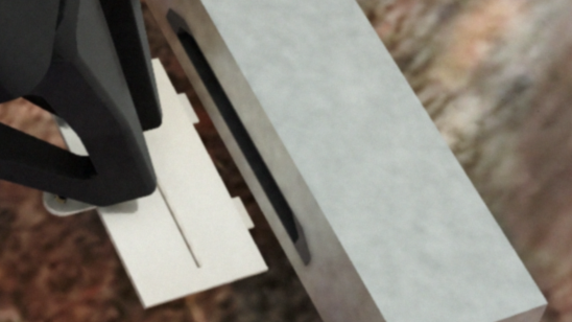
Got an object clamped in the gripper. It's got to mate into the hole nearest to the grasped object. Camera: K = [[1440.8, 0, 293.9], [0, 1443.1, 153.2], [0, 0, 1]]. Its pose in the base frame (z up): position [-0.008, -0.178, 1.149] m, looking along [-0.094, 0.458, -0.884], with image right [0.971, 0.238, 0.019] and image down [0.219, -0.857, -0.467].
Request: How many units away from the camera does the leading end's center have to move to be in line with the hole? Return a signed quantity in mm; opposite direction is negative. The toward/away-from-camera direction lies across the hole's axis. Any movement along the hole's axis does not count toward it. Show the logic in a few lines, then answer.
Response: Leading end at (218, 159), hole at (237, 128)
Gap along the axis ≈ 2.3 mm
Pushed straight in, it lands at (227, 157)
Its miss has a component of 16.0 px further from the camera
Scale that way ≈ 2.22 px/mm
Offset = 16.0 / 2.22 = 7.2 mm
Final answer: -7.2
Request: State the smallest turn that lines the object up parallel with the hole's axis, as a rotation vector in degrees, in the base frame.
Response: [1, -1, -1]
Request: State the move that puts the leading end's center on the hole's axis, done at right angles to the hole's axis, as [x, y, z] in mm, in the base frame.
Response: [1.6, 3.2, 8.5]
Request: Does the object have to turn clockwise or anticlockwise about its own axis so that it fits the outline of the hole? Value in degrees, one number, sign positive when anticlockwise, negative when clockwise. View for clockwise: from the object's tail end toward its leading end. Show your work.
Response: Across its leading end, its midline runs from (184, 93) to (254, 227)
Matched to the hole, that would run from (182, 96) to (256, 224)
So it's rolled about 4° clockwise
Final answer: 4
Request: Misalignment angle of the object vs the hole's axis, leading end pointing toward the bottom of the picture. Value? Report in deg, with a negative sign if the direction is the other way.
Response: 0
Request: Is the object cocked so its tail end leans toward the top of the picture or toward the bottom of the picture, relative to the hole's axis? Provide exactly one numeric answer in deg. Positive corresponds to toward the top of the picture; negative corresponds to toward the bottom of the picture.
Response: 0
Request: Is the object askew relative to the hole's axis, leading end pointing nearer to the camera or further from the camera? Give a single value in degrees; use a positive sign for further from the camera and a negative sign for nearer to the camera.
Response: 2
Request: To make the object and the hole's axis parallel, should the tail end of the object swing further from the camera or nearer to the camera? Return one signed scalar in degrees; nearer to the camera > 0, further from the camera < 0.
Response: -2
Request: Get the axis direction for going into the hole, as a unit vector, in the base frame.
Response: [0.70, 0.61, -0.36]
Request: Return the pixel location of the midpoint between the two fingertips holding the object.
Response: (132, 161)
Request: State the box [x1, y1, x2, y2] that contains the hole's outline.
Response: [177, 31, 298, 236]
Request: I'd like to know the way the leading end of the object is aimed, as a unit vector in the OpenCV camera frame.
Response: [0.80, -0.21, 0.56]
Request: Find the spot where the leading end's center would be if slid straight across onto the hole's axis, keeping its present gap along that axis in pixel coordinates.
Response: (228, 130)
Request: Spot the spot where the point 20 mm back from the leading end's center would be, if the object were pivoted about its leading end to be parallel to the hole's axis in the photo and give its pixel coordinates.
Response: (140, 177)
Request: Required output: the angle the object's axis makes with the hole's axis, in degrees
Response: 2
